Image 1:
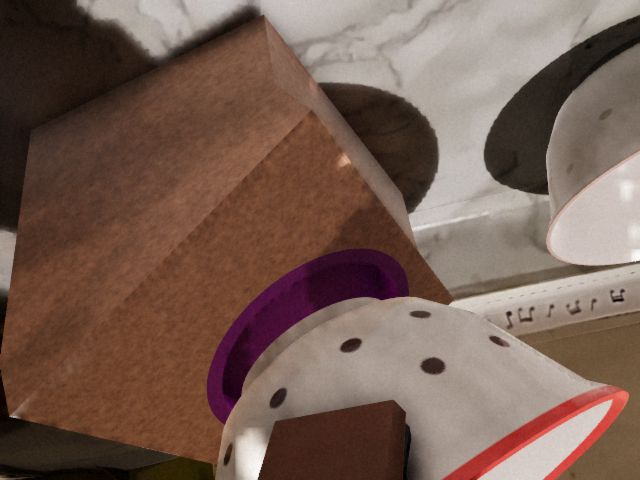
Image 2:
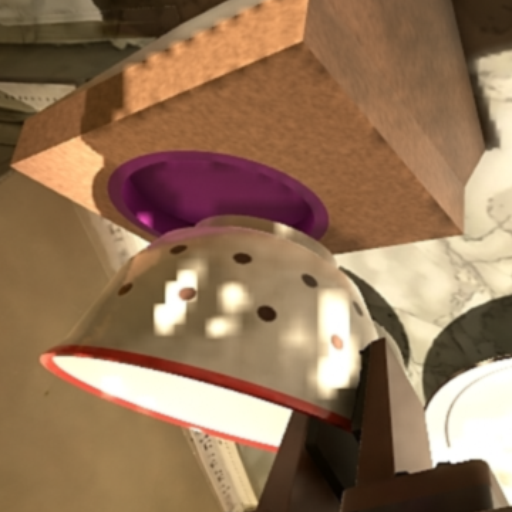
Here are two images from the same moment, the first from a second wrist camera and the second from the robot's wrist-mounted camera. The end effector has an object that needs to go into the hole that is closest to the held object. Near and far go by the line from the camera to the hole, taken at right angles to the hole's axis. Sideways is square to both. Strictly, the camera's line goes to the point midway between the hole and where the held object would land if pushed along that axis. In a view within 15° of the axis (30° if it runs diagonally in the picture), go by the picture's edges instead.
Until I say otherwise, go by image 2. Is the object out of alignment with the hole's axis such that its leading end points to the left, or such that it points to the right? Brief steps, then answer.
Leading end at (264, 254)
50 mm back along its center line: (225, 388)
If it were straight, that would be at (244, 392)
The difference has a component of 19.7 px to the left
At about 3.04 px/mm, that's 19.7 / 3.04 = 6.5 mm
Its rear end leans asin(6.5 / 50) = 7° that way, so its leading end points to the right
Answer: right

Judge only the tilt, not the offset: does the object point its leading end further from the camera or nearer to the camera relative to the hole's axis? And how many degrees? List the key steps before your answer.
If it were straight, the object would be seen about 67° from end-on
It's seen about 66° from end-on
Its rear end leans 67 - 66 = 1° nearer to the camera, so its leading end points further from the camera
Answer: further, 1°

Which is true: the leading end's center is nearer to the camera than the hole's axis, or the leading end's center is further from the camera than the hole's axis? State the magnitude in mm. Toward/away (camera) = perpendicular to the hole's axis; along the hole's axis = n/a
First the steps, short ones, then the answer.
Image 2: leading end at (264, 254), hole at (218, 213)
Image 1: leading end at (321, 359), hole at (317, 346)
Let g be the gap along the axis, d the offset away from image 2's camera, and s the offset to the right in image 2
s ≈ 19.6 mm
In image 2 it looks 11.6 mm out along the axis: 0.9 g + 0.44 d - 0.02 s = 11.6
In image 1 it looks -1.5 mm across the axis (right is positive): 0.85 d + 0.53 s = -1.5
Solving: g = 20.2 mm, d = -14.0 mm
Answer: nearer, 14.0 mm
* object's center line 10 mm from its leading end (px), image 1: (337, 385)
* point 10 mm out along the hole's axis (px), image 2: (214, 235)
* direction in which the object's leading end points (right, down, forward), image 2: [0.26, -0.89, 0.37]
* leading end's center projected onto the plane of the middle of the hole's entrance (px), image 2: (271, 204)
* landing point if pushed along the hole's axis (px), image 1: (289, 318)

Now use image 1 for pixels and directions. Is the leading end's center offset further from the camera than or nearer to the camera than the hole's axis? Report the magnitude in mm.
nearer, 24.1 mm

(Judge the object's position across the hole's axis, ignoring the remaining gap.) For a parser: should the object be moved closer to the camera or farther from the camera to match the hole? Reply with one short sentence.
It should be moved farther from the camera.
